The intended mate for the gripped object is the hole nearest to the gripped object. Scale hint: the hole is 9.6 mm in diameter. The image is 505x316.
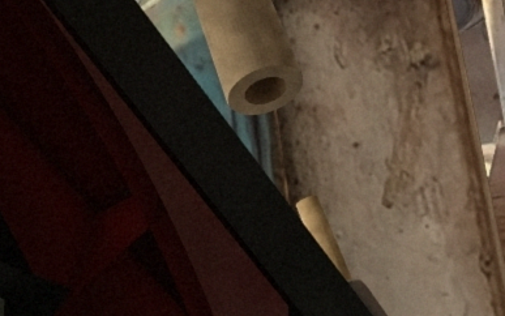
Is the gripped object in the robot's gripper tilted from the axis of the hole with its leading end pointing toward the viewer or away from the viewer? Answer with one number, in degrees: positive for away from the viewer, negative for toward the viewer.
-7.4

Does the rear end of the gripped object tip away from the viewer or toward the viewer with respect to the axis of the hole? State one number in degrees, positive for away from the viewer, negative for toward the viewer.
7.4

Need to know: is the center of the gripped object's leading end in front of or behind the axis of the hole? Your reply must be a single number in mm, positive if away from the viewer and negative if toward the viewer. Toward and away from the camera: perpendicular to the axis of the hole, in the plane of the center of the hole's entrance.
0.0
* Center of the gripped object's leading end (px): (307, 201)
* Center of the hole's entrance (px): (265, 91)
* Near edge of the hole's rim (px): (261, 78)
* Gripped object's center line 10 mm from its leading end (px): (326, 248)
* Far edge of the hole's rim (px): (270, 102)
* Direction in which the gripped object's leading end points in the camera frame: [-0.37, -0.82, 0.43]
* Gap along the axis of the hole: 27.5 mm
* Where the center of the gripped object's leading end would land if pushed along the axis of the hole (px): (266, 90)
